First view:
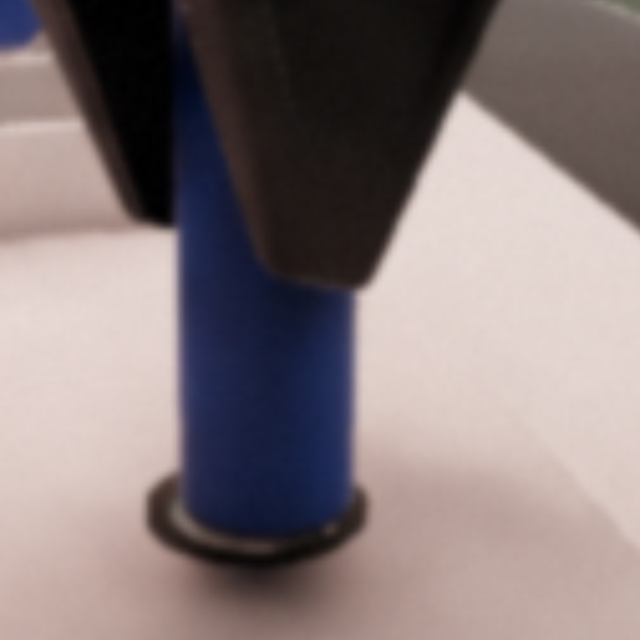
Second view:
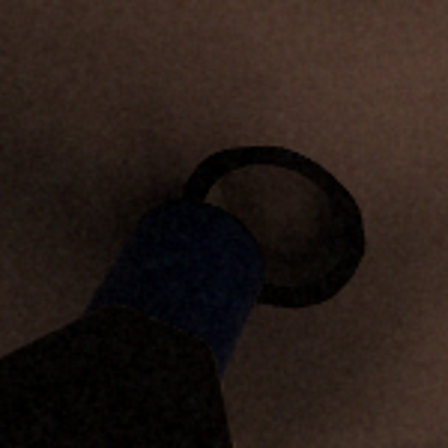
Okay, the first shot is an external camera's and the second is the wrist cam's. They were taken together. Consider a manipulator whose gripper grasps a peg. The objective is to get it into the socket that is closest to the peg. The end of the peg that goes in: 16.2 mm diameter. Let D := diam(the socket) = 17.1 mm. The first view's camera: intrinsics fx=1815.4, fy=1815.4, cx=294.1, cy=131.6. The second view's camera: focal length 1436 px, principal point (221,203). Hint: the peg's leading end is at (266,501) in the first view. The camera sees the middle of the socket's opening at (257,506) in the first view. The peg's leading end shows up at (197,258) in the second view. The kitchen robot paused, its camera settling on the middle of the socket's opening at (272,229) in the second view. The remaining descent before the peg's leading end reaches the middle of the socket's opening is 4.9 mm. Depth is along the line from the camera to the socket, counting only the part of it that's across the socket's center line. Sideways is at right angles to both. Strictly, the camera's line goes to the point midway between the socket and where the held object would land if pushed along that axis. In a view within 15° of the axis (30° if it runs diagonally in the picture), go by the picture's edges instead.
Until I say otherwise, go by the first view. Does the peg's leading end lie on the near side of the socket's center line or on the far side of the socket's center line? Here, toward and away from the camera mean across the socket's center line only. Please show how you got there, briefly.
The first view: leading end at (266,501), socket at (257,506)
The second view: leading end at (197,258), socket at (272,229)
Let g be the gap along the axis, d the offset away from the first view's camera, and s the offset to the right in the first view
s ≈ 0.9 mm
In the first view it looks 0.4 mm out along the axis: 0.87 g + 0.49 d = 0.4
In the second view it looks -6.2 mm across the axis (right is positive): 0.86 d + 0.5 s = -6.2
Solving: g = 4.8 mm, d = -7.7 mm
=> near side
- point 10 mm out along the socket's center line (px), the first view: (257,413)
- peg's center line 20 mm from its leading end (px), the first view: (266,302)
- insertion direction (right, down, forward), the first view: [-0.01, 0.95, 0.31]
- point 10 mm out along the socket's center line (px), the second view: (248,277)
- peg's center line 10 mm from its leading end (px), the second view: (171,307)
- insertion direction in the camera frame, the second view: [0.28, -0.51, 0.81]
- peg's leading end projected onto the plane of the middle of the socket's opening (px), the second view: (210,235)
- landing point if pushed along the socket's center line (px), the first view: (266,547)
